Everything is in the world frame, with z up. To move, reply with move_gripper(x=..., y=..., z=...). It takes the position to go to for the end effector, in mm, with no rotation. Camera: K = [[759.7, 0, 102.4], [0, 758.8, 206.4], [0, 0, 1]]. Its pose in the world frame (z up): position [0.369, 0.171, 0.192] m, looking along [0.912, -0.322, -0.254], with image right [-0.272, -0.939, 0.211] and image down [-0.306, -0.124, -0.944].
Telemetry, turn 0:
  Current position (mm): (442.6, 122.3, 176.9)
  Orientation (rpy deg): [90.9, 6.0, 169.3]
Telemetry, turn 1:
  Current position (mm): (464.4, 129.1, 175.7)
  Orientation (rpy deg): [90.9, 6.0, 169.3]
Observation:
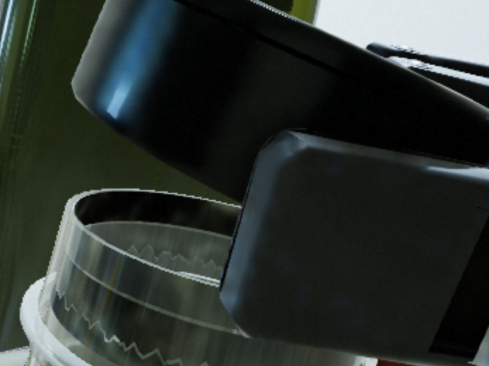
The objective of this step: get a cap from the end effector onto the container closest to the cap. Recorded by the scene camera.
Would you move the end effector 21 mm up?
move_gripper(x=464.4, y=129.1, z=196.7)
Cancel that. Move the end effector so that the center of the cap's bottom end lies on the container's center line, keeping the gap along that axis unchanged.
move_gripper(x=467.7, y=127.9, z=175.7)
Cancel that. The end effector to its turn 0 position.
move_gripper(x=442.6, y=122.3, z=176.9)
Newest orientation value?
[90.9, 6.0, 169.3]
